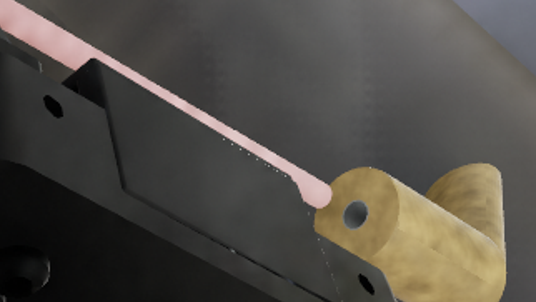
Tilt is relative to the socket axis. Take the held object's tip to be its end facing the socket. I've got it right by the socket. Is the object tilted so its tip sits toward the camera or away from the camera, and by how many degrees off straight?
Tip away from the camera, 4°
